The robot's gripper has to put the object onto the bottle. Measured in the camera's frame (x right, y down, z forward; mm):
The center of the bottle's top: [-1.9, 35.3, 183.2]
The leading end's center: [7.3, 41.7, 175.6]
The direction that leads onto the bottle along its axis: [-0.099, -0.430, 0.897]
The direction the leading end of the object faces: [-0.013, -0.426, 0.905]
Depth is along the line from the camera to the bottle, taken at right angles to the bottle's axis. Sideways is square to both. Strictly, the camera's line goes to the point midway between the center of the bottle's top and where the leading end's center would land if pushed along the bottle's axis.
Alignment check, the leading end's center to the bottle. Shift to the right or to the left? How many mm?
8 mm left
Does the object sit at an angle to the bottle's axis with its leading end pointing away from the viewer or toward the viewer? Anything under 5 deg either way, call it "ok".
ok
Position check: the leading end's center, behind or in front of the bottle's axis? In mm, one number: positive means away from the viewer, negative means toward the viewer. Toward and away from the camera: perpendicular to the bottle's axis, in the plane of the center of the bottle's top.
4
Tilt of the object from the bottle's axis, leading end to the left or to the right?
Right
